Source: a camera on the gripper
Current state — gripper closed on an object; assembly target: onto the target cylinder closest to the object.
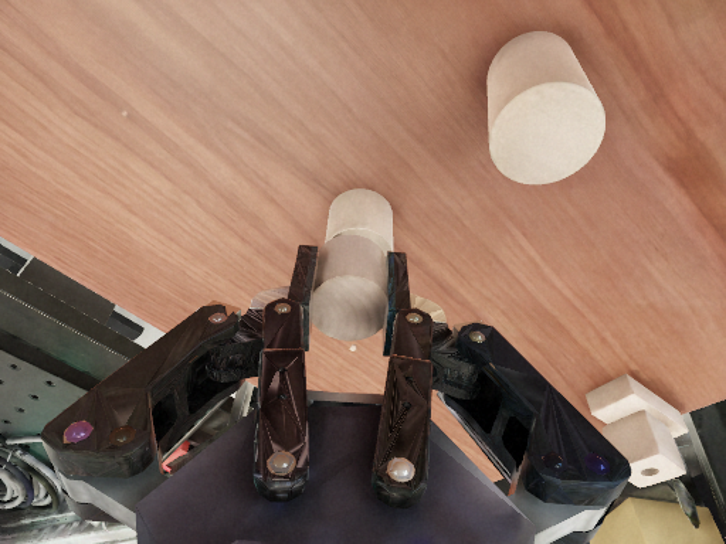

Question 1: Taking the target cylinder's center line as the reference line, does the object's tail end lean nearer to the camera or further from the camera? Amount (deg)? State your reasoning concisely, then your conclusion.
If it were straight, the object would be seen about 41° from end-on
It's seen about 32° from end-on
Its tail end leans 41 - 32 = 9° nearer to the camera, so its leading end points further from the camera
Final answer: 9° nearer
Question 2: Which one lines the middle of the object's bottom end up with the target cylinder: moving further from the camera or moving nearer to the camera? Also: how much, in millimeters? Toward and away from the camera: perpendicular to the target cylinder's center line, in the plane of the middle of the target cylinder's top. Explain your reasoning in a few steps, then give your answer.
Leading end at (350, 265), target cylinder at (358, 256)
Gap along the axis ≈ 9.0 mm
Pushed straight on, it lands at (351, 251)
Its miss has a component of 4.8 px nearer to the camera
Scale that way ≈ 1.86 px/mm
Offset = 4.8 / 1.86 = 2.6 mm
Final answer: 2.6 mm further
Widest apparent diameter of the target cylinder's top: 70 px
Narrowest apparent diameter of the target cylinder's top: 53 px
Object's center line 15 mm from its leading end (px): (349, 286)
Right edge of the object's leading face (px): (386, 267)
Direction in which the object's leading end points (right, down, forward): [0.01, -0.53, 0.85]
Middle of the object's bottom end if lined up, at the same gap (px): (357, 271)
